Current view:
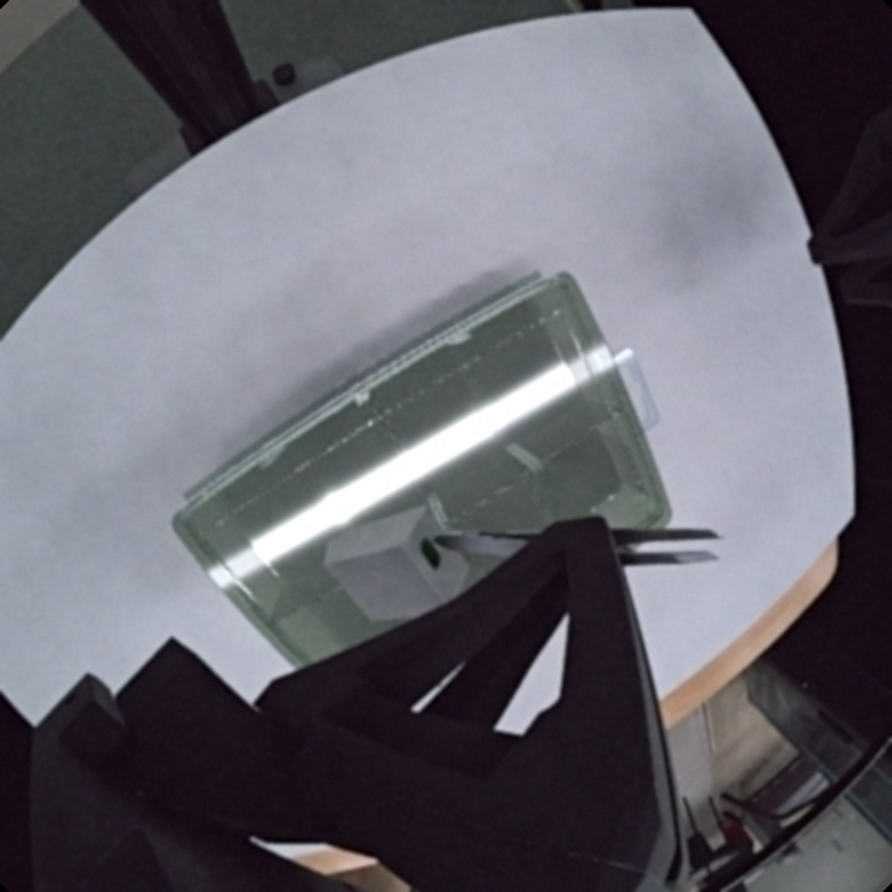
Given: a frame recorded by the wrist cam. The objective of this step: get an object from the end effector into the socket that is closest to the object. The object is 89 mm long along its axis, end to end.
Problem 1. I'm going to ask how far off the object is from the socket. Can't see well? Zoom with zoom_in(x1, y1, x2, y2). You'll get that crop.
zoom_in(370, 430, 550, 610)
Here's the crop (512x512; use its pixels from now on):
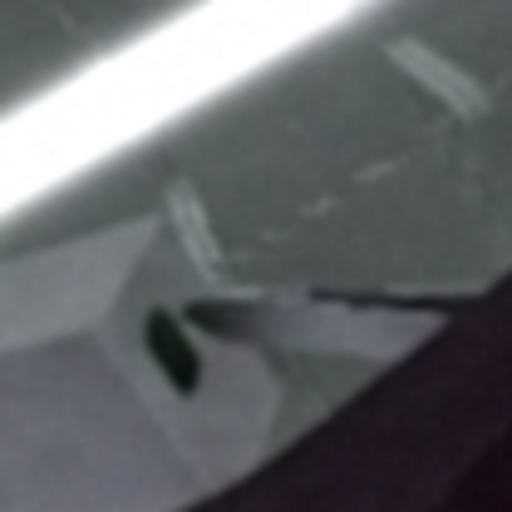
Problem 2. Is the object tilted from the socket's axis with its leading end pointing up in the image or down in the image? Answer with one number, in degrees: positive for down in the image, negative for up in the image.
-12
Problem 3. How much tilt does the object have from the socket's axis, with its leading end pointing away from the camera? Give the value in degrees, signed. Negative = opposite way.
17
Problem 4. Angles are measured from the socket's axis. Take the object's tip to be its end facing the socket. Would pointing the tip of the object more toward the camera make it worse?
No
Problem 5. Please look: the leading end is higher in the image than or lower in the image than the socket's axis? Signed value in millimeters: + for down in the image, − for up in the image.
-4
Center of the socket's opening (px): (173, 351)
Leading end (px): (185, 314)
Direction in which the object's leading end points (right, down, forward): [-0.66, 0.13, 0.74]
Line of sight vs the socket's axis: 55 deg
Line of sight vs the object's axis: 40 deg
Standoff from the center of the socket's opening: 3 mm
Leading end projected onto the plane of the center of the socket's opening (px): (164, 319)
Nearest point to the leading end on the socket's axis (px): (195, 346)
